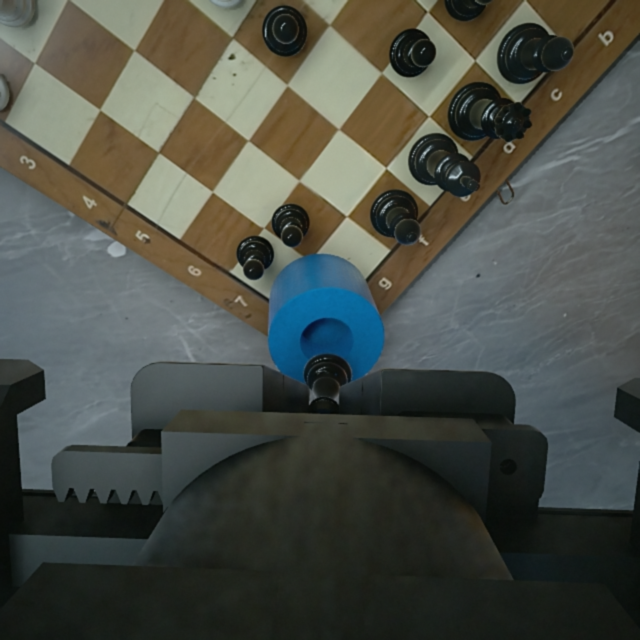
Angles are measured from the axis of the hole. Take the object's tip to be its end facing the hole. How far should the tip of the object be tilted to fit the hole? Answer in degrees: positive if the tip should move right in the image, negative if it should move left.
-9°

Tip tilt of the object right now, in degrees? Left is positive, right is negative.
-9°

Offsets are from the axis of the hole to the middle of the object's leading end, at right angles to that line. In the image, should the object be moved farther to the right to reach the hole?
Yes

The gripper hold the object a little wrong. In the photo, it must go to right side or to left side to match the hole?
Right side

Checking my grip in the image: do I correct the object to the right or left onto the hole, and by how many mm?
Right, 1.6 mm

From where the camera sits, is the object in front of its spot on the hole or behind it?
behind

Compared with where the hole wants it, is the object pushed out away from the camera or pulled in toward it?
Pushed out

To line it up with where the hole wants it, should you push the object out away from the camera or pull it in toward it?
Pull in
